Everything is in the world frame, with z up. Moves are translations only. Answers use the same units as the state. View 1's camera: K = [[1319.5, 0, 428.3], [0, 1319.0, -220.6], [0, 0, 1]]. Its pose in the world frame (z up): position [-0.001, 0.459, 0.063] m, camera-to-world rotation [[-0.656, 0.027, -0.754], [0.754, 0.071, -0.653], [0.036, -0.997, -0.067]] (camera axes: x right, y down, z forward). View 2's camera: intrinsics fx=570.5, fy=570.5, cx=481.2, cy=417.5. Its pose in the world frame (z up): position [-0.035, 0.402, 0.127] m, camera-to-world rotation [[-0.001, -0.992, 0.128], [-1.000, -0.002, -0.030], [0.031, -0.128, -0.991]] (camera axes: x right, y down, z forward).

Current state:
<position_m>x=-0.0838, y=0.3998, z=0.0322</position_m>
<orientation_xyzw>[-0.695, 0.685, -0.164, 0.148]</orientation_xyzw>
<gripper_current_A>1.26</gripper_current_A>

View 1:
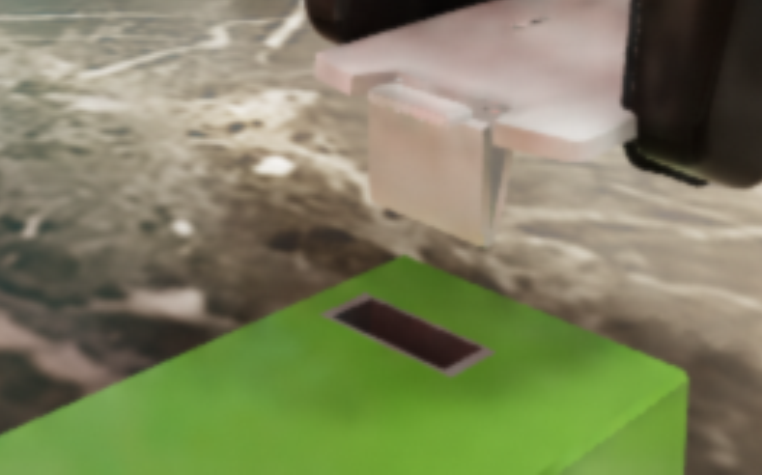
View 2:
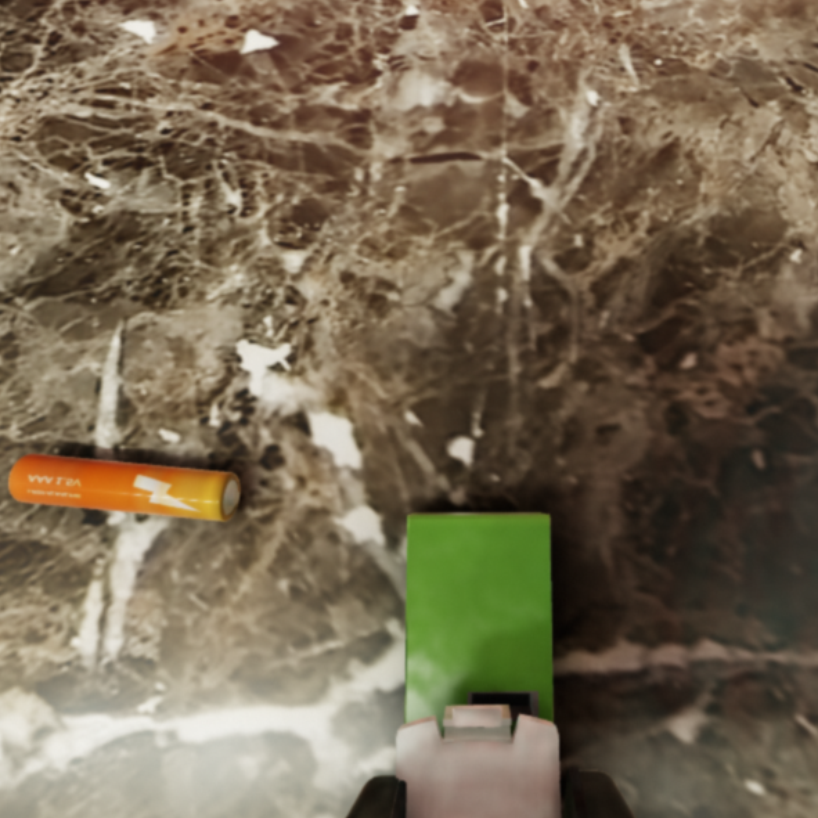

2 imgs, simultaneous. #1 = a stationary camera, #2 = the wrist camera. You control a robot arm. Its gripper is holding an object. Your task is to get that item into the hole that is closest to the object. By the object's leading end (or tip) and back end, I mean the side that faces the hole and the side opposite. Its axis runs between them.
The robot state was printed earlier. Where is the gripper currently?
x=-0.0838, y=0.3998, z=0.0322

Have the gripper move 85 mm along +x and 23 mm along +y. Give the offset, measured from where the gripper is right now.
x=0.0850, y=0.0230, z=0.0000

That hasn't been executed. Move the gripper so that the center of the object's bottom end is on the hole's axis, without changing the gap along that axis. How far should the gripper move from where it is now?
x=-0.0034, y=-0.0051, z=0.0000
